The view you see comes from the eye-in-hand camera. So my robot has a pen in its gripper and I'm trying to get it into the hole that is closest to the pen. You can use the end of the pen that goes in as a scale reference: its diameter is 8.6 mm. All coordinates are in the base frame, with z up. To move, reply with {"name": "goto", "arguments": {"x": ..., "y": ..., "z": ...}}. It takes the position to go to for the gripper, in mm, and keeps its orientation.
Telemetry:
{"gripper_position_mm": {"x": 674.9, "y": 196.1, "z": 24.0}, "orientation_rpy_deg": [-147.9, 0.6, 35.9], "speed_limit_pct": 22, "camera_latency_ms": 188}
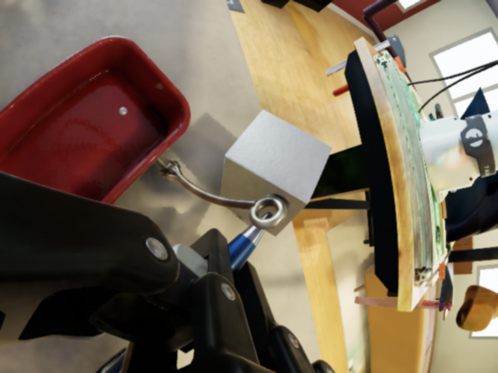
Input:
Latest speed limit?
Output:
22%
